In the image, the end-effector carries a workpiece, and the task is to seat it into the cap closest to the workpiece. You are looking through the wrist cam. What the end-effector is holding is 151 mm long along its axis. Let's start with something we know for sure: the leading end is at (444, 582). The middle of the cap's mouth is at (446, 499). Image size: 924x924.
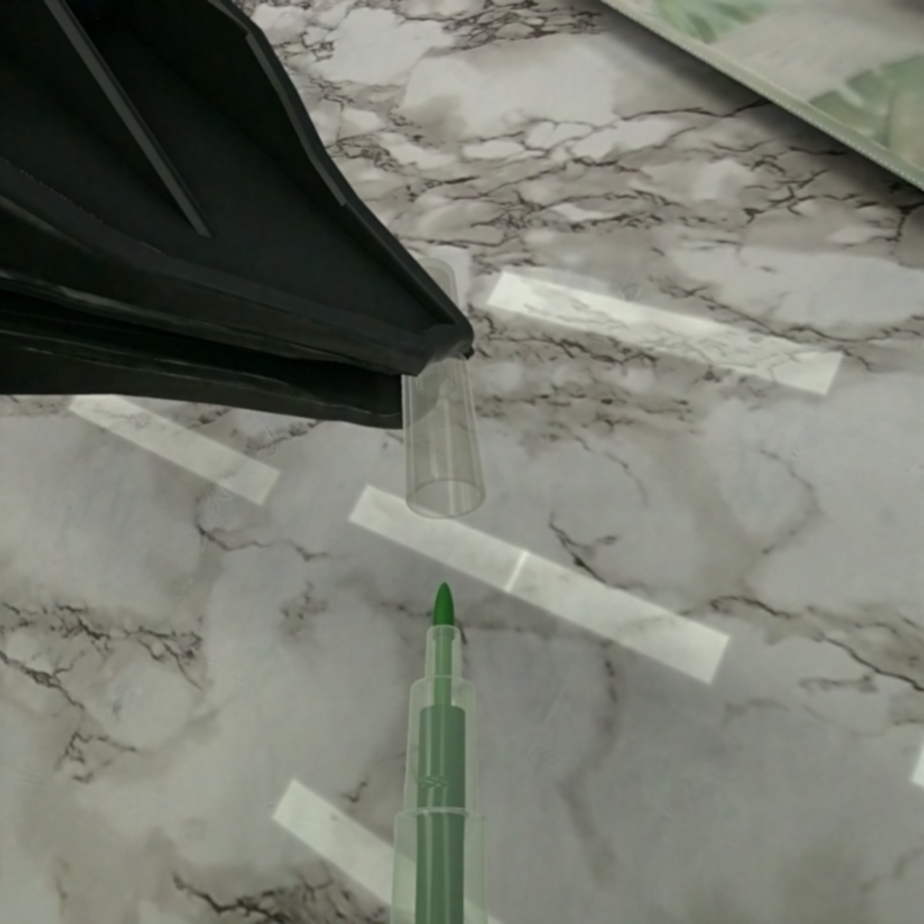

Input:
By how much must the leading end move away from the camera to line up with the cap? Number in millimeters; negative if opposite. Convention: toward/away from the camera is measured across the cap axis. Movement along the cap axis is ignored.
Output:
-2.5

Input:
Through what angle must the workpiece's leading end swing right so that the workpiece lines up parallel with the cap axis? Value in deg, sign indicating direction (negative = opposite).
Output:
-5

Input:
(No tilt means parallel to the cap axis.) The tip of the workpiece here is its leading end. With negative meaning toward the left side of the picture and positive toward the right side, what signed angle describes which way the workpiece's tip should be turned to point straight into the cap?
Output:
-5°

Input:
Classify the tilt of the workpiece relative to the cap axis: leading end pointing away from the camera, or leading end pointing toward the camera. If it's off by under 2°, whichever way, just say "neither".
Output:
neither
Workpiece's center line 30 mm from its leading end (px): (440, 846)
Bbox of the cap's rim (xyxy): [413, 481, 479, 515]
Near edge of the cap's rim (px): (444, 481)
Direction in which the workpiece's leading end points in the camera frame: [0.00, -0.84, 0.54]
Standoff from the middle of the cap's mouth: 10.5 mm
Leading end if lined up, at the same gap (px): (452, 572)
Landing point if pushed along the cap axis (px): (438, 509)
